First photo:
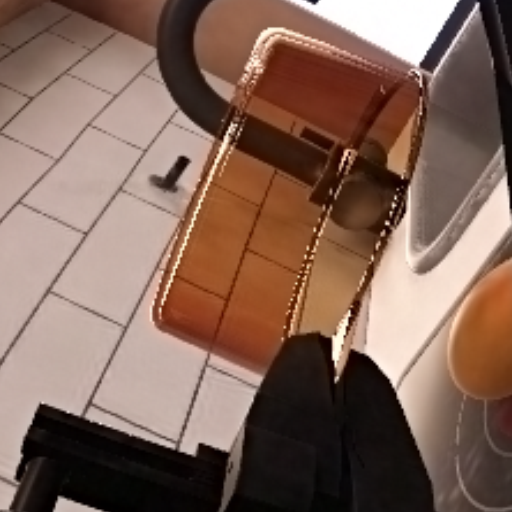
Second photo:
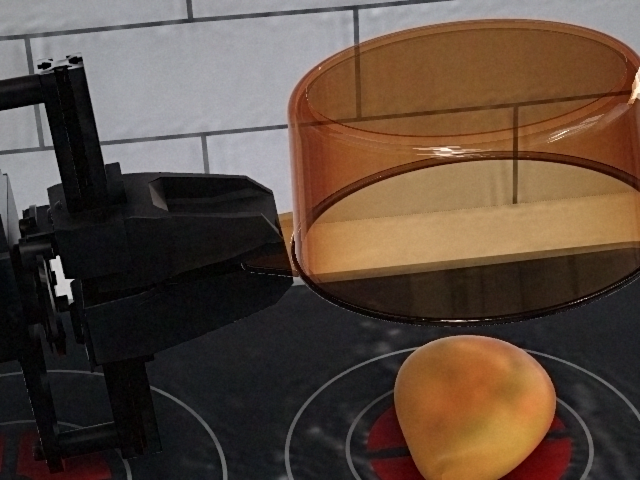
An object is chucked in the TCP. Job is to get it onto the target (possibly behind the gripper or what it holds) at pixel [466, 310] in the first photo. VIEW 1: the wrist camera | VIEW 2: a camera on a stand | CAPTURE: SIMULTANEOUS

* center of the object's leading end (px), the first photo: [350, 230]
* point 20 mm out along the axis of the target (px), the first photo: [399, 276]
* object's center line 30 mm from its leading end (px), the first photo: [235, 185]
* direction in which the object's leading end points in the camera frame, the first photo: [0.91, 0.34, 0.23]
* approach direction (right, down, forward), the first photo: [0.88, 0.42, 0.21]
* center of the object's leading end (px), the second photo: [478, 233]
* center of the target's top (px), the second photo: [464, 357]
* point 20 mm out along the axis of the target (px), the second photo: [464, 286]
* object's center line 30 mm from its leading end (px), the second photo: [467, 109]
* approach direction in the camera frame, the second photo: [0.05, 0.87, 0.49]
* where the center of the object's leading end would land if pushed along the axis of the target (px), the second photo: [478, 365]
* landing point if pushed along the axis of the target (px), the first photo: [474, 293]
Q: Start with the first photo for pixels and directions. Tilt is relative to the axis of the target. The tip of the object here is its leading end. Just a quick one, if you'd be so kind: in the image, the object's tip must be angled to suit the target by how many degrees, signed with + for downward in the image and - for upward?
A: +5°
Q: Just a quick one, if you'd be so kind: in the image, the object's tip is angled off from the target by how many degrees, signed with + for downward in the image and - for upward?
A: -5°
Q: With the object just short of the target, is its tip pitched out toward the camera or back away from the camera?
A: Back away from the camera
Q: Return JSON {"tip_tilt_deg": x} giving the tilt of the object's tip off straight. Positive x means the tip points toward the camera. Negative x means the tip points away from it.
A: {"tip_tilt_deg": -2}
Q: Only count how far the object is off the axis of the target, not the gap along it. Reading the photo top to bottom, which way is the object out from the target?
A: Toward the top
